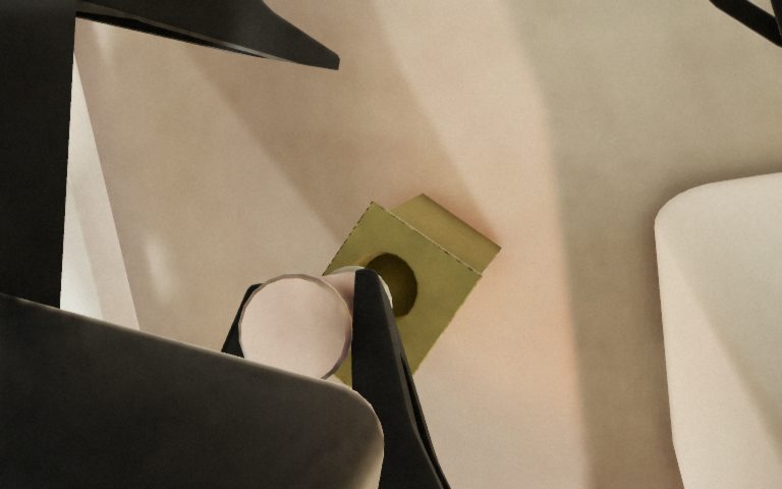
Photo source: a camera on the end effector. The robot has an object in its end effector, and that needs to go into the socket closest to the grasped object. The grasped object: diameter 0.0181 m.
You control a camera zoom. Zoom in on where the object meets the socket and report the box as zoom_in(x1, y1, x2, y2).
zoom_in(260, 230, 470, 440)
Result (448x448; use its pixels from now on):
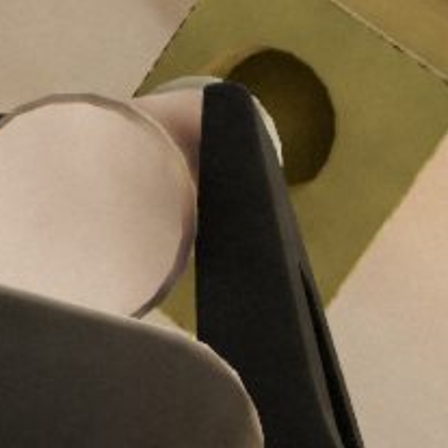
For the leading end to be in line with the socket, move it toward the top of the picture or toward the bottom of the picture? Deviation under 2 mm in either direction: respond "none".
Up
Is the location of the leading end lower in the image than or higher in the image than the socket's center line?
Lower
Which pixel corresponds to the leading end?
[200, 159]
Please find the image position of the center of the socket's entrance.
[257, 124]
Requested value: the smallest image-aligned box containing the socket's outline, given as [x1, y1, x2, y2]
[180, 46, 334, 203]
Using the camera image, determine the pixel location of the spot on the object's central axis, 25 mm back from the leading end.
[151, 181]
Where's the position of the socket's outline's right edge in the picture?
[335, 124]
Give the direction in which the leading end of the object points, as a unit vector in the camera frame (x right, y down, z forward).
[0.13, 0.01, 0.99]
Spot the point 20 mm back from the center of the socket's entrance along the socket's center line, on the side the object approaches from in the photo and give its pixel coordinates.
[233, 131]
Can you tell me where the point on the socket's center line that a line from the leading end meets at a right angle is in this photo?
[218, 136]
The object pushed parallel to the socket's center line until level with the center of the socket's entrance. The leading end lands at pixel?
[242, 144]
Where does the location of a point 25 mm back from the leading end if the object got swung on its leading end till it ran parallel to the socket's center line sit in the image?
[153, 177]
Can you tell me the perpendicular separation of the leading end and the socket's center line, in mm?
3
